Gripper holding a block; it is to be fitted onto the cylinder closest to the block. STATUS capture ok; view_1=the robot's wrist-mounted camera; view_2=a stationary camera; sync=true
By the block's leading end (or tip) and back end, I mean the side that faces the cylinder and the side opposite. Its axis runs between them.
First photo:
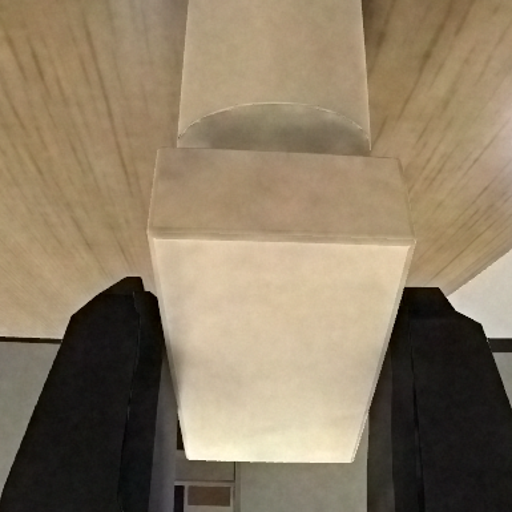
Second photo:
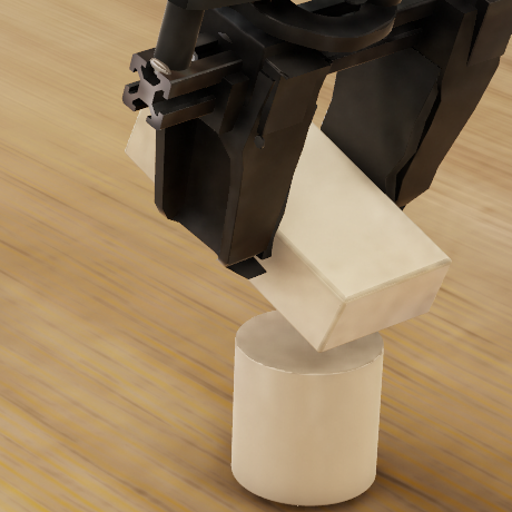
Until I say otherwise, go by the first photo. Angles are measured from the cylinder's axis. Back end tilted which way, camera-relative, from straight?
Toward the camera.
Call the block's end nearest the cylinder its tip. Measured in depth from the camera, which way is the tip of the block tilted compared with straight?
Away from the camera
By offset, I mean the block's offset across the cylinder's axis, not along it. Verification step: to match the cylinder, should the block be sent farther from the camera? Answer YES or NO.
NO
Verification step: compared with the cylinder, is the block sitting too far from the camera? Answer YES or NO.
YES
